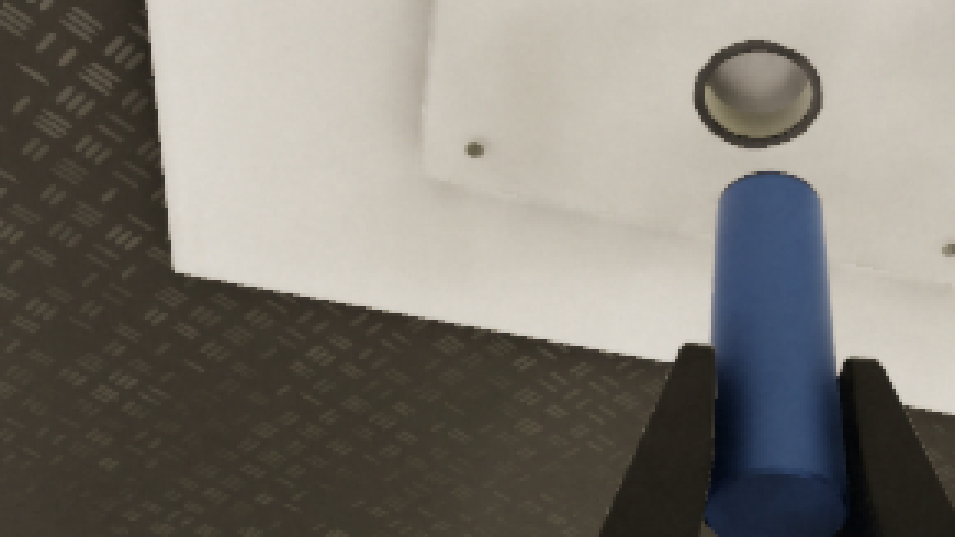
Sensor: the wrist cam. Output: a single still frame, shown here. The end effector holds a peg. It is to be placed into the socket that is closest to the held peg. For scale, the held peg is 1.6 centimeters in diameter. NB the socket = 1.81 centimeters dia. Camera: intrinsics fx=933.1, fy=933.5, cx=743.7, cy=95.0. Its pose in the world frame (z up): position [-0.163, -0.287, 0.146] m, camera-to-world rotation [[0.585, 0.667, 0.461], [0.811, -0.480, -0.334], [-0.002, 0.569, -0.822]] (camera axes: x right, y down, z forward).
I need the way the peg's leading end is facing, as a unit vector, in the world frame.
[0.00, 0.01, -1.00]
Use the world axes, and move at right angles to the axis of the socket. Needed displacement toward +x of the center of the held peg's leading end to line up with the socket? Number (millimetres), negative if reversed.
-4
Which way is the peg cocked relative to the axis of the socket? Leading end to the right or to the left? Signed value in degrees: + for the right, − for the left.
0
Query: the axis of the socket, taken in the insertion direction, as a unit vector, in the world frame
[0.00, 0.00, -1.00]
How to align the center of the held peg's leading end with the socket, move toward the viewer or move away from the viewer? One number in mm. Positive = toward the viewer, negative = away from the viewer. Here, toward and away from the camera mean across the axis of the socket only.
4
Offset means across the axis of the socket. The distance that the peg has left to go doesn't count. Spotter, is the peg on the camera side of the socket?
No
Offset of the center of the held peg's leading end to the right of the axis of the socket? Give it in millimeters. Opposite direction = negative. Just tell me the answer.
1
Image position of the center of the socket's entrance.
(758, 97)
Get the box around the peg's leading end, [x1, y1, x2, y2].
[716, 168, 822, 248]
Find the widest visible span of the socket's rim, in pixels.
108 px
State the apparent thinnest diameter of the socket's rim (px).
88 px
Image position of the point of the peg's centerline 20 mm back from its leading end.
(771, 311)
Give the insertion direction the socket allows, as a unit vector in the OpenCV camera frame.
[0.00, -0.57, 0.82]
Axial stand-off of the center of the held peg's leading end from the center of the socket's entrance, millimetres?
24 mm
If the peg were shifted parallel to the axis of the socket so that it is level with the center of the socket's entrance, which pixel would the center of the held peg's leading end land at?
(766, 114)
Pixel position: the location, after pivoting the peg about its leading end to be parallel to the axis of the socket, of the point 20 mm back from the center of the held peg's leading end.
(772, 311)
